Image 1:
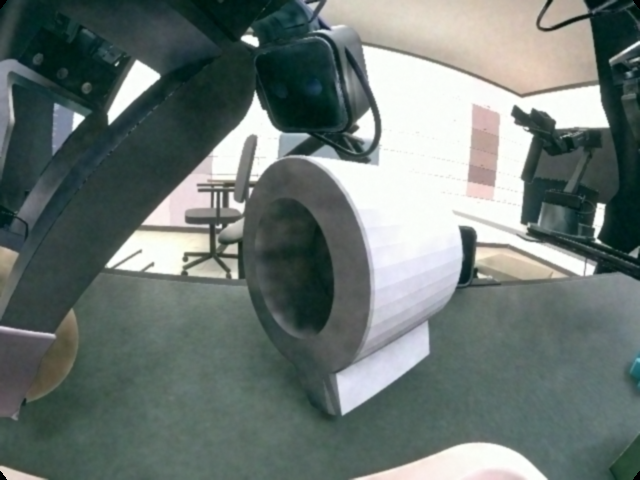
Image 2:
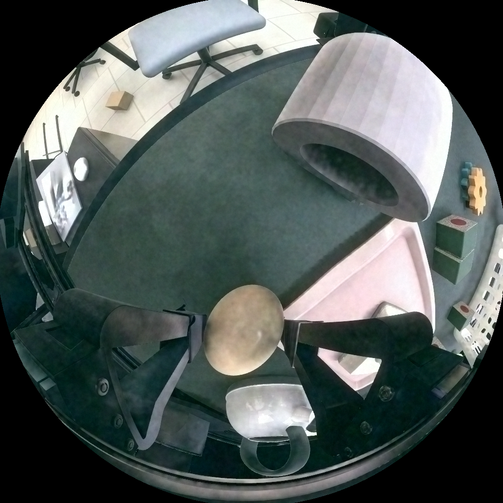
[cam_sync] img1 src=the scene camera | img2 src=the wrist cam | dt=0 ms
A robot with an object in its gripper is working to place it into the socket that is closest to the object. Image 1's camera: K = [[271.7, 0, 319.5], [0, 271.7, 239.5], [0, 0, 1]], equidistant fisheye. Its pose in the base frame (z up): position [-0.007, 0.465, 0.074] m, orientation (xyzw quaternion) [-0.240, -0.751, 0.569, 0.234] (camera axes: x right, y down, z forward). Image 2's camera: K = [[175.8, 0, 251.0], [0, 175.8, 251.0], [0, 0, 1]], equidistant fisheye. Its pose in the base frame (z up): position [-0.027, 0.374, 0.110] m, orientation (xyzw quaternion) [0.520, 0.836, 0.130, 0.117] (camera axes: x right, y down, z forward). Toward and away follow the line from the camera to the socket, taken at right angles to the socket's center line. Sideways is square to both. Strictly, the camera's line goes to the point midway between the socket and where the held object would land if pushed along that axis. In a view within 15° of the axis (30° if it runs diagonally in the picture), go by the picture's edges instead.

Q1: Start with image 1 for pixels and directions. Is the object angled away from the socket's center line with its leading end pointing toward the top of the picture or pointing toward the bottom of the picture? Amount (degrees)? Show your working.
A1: Leading end at [77, 335]
10 mm back along its center line: [45, 332]
If it were straight, that would be at [47, 339]
The difference has a component of 7.3 px toward the top of the picture
At about 3.89 px/mm, that's 7.3 / 3.89 = 1.9 mm
Its tail end leans asin(1.9 / 10) = 11° that way, so its leading end points toward the bottom of the picture
=> Down, 11 degrees
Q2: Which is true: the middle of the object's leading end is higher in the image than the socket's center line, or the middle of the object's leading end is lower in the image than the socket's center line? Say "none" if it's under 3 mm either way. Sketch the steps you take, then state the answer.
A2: Leading end at [77, 335], socket at [286, 269]
Gap along the axis ≈ 63.2 mm
Pushed straight in, it lands at [278, 296]
Its miss has a component of 25.0 px toward the bottom of the picture
Scale that way ≈ 3.18 px/mm
Offset = 25.0 / 3.18 = 7.9 mm
=> Lower
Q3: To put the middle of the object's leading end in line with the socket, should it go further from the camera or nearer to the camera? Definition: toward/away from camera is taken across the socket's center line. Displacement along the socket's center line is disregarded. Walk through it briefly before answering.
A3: Image 1: leading end at [77, 335], socket at [286, 269]
Image 2: leading end at [266, 288], socket at [348, 176]
Let g be the gap along the axis, d the offset away from image 1's camera, and s the offset downward in image 1
s ≈ 7.9 mm
In image 1 it looks 58.5 mm out along the axis: 0.86 g + 0.51 d - 0.03 s = 58.5
In image 2 it looks -7.7 mm across the axis (right is positive): -1.0 d + 0.09 s = -7.7
Solving: g = 63.3 mm, d = 8.4 mm
=> Nearer
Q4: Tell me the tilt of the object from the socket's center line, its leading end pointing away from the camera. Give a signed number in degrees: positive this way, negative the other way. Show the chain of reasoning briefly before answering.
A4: If it were straight, the object would be seen about 105° from end-on
It's seen about 98° from end-on
Its tail end leans 105 - 98 = 7° nearer to the camera, so its leading end points further from the camera
=> +7
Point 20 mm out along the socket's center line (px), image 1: [223, 280]
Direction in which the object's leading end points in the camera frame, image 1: [0.73, 0.12, 0.67]
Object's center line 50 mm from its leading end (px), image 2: [228, 356]
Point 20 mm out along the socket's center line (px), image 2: [326, 220]
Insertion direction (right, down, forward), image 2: [0.43, -0.84, -0.33]
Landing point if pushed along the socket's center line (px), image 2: [330, 173]
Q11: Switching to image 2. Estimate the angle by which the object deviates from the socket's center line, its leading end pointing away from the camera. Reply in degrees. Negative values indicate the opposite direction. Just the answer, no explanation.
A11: +12
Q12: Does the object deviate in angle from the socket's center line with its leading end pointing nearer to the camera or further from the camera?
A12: Further
